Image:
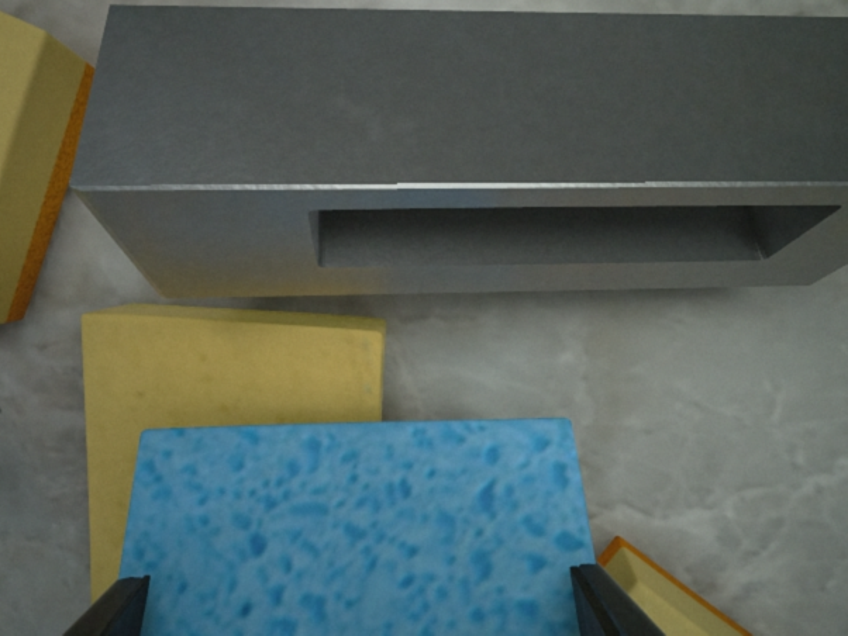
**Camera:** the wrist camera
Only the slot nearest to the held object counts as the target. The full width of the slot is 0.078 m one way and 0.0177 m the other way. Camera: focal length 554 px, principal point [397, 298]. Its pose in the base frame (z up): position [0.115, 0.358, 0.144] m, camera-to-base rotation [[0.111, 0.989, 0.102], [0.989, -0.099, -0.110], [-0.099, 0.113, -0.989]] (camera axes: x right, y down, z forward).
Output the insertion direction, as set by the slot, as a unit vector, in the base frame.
[-0.87, 0.00, -0.49]
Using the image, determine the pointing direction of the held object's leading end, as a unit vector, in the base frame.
[-0.87, 0.01, -0.50]
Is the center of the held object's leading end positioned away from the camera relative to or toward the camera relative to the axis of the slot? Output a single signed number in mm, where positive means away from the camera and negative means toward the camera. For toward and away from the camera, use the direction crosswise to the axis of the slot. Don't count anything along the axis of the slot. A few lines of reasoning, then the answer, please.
Leading end at [361, 424], slot at [565, 238]
Gap along the axis ≈ 21.4 mm
Pushed straight in, it lands at [358, 319]
Its miss has a component of 60.3 px away from the camera
Scale that way ≈ 2.32 px/mm
Offset = 60.3 / 2.32 = 26.0 mm
Answer: 26.0
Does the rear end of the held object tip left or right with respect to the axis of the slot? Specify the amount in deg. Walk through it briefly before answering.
Leading end at [361, 424]
30 mm back along its center line: [363, 604]
If it were straight, that would be at [364, 604]
The difference has a component of 1.3 px left
At about 5.9 px/mm, that's 1.3 / 5.9 = 0.2 mm
Its rear end leans asin(0.2 / 30) = 0° that way
Answer: 0 deg
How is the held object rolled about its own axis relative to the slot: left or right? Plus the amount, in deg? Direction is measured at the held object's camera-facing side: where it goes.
0 deg
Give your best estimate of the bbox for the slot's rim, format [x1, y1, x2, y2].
[307, 204, 846, 267]
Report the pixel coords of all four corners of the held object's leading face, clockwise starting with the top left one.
[140, 421], [570, 410], [544, 426], [169, 437]
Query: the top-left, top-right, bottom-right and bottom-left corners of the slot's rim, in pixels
[307, 208], [846, 204], [765, 260], [316, 267]
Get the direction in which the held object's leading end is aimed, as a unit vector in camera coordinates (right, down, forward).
[-0.04, -0.91, 0.40]
